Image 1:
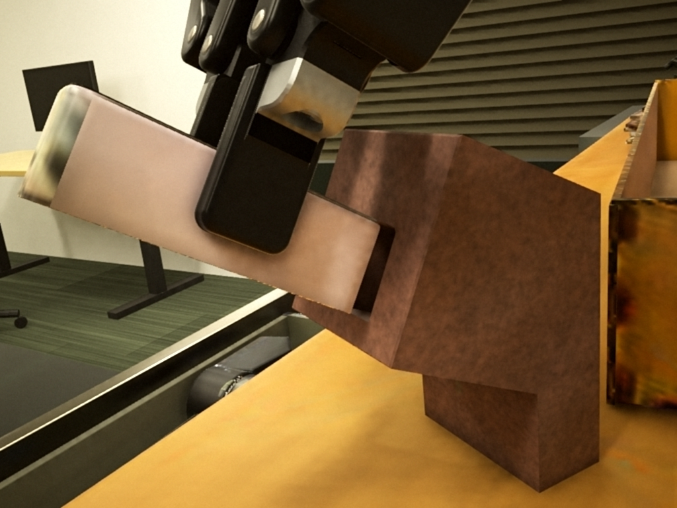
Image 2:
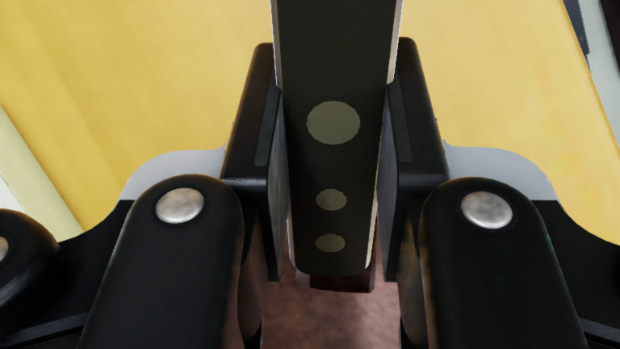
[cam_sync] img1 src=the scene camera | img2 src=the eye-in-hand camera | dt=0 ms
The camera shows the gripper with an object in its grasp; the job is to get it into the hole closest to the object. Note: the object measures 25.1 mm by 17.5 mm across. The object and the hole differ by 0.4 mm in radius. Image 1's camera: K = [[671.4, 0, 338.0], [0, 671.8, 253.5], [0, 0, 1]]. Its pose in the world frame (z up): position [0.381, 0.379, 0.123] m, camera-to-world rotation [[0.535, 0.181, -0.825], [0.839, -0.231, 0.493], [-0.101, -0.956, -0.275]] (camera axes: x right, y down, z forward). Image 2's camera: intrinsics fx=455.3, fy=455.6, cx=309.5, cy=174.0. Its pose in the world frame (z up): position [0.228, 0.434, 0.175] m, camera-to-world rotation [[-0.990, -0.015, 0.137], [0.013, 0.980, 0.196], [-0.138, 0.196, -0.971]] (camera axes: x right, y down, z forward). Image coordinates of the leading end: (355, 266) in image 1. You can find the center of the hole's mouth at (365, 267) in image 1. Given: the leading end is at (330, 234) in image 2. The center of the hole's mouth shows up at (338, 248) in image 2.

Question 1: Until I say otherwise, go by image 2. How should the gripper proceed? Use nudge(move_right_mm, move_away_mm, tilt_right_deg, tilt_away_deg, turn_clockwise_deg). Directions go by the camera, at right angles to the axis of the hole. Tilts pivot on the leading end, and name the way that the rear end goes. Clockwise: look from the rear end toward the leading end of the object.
nudge(2.1, -0.3, 0, 6, 5)
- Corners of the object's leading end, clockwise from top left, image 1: (356, 220), (386, 224), (354, 315), (326, 305)
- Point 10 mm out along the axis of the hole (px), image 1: (334, 259)
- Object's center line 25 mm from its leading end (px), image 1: (275, 233)
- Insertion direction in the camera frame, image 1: [0.83, 0.22, 0.51]
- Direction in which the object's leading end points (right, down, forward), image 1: [0.80, 0.33, 0.51]
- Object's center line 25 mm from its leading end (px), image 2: (332, 156)
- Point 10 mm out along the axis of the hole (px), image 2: (339, 218)
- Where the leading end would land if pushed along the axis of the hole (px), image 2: (329, 247)
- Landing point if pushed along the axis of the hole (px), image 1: (369, 269)
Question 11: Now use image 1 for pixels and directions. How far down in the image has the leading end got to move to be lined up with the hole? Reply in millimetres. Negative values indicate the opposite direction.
0
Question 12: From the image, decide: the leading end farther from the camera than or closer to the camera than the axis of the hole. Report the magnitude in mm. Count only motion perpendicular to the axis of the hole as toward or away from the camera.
2 mm closer
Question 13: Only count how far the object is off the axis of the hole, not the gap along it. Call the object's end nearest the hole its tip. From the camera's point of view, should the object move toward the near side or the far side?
Toward the far side.
